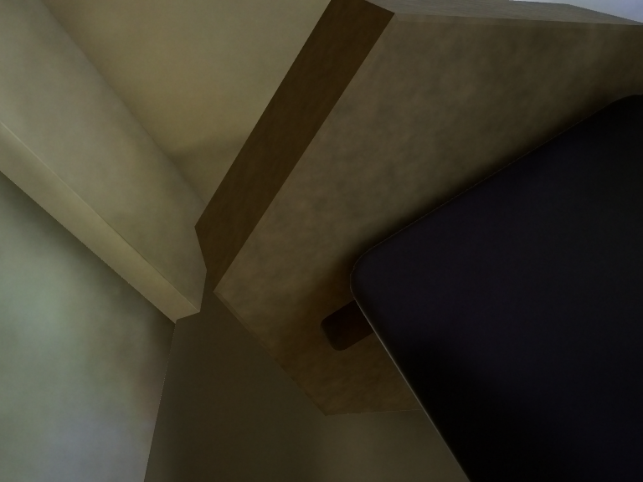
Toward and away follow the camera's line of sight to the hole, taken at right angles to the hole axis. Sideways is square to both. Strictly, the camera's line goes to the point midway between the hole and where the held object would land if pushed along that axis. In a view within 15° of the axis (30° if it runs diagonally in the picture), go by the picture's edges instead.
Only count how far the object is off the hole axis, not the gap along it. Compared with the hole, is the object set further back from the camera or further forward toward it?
Further forward
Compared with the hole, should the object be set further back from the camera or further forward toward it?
Further back
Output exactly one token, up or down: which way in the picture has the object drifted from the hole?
up
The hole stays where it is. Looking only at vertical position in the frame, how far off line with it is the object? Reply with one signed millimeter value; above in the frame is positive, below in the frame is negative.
+16.4 mm
